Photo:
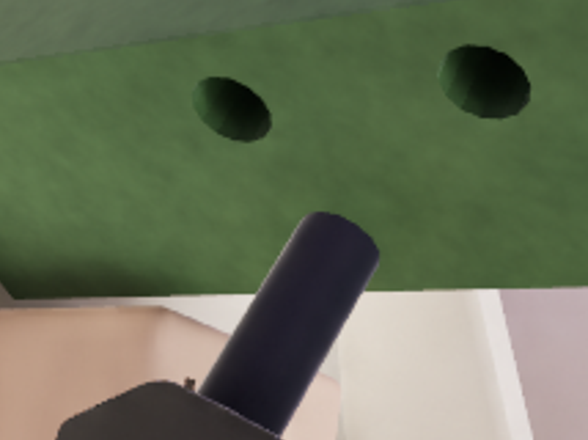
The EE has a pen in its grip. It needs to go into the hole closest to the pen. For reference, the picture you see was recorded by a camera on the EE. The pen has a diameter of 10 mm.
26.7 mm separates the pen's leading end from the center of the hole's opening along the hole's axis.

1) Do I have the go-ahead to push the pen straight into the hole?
No. Tilt the pen's tail end 4° to the right and 5° nearer to the camera, pivoting on its leading end. Move the pen 7 mm to the right and 5 mm nearer to the camera. Then slide it straight in.
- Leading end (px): [339, 242]
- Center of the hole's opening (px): [483, 82]
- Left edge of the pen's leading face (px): [300, 221]
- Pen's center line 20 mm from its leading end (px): [256, 383]
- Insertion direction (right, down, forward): [0.35, -0.73, 0.58]
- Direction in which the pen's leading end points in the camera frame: [0.43, -0.75, 0.50]
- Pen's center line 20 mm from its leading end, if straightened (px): [271, 381]
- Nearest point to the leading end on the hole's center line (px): [411, 243]
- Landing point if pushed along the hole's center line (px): [416, 85]
